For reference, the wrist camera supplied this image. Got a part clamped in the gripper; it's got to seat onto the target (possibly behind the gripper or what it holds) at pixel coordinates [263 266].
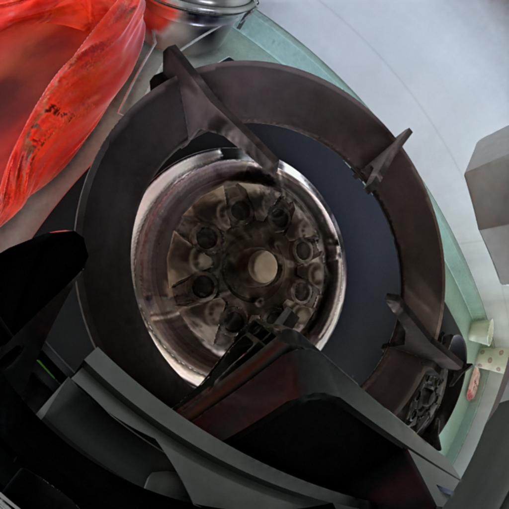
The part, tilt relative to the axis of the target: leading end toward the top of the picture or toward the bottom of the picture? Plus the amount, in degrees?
down, 9 degrees
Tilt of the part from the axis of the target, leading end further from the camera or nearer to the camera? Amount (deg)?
further, 1 degree
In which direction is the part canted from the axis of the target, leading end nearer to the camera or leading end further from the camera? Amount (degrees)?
further, 1 degree
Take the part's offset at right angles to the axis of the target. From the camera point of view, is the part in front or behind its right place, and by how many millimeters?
Behind, 1.9 mm
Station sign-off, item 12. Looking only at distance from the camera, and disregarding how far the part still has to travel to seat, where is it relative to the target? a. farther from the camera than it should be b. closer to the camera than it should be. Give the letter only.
a
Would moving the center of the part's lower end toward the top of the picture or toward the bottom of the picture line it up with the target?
down
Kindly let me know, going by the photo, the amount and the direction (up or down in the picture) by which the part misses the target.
Up, 3.2 mm
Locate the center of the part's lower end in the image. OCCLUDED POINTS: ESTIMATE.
(295, 257)
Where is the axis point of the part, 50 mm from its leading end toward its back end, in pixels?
(348, 234)
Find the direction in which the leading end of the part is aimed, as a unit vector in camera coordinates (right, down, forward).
[-0.38, 0.24, 0.89]
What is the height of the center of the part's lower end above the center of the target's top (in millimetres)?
43.5 mm
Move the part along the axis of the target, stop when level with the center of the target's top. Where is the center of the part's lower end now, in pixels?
(264, 262)
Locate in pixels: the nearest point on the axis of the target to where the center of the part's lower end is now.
(294, 262)
